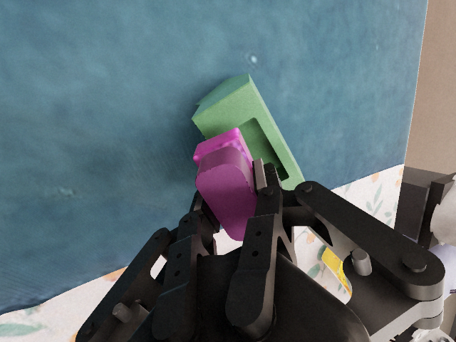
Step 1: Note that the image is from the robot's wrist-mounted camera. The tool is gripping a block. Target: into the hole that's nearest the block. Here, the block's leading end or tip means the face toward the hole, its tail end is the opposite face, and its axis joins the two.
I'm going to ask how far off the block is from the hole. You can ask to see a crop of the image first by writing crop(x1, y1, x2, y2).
crop(120, 60, 320, 260)
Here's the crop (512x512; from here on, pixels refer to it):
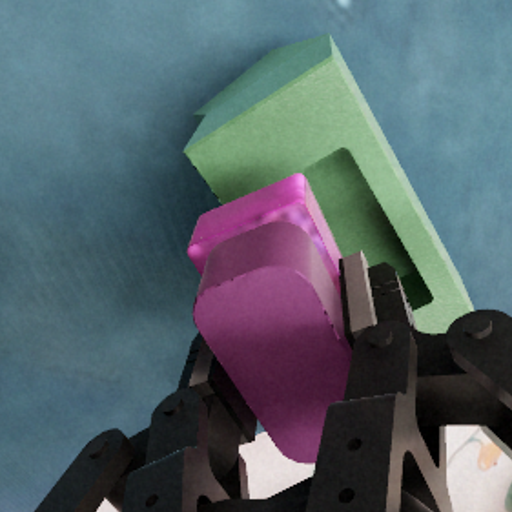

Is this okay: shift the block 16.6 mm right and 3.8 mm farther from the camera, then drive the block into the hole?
No. Turn the block 7.2° counterclockwise, as seen from its tail end. Then make that move, and slide it straight in.

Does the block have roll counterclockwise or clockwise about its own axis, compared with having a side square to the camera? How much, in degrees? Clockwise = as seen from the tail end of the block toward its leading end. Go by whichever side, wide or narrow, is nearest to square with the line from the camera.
25.3° counterclockwise

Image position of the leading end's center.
x=296, y=285

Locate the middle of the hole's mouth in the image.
x=347, y=252

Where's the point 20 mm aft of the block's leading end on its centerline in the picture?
x=295, y=325

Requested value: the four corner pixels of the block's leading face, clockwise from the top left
x=195, y=216, x=302, y=170, x=384, y=345, x=290, y=376

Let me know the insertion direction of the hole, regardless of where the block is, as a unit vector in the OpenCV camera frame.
[0.06, -0.52, 0.85]

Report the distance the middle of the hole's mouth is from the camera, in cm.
19.0 cm

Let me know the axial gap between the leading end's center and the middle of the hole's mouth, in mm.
26.7

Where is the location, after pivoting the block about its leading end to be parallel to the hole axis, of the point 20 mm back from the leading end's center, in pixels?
x=293, y=324

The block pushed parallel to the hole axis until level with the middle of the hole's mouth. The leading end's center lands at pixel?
x=298, y=243
